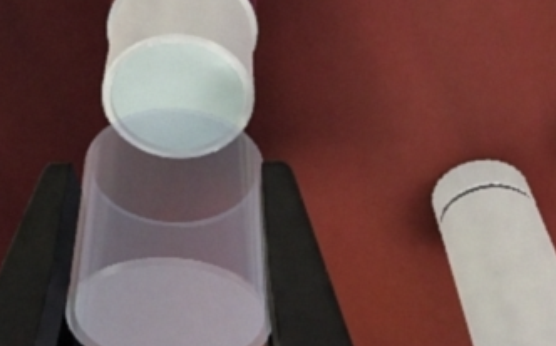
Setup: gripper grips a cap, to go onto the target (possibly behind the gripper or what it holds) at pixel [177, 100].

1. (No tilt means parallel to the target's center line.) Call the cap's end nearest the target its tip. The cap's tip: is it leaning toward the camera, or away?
toward

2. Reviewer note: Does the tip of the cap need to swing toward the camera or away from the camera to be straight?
The tip needs to swing 9° away from the camera.

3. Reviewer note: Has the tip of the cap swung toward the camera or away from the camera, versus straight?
The tip has swung 9° toward the camera.

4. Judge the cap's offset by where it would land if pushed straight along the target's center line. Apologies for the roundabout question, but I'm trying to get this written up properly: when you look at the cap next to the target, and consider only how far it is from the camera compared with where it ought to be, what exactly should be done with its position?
Move it closer to the camera
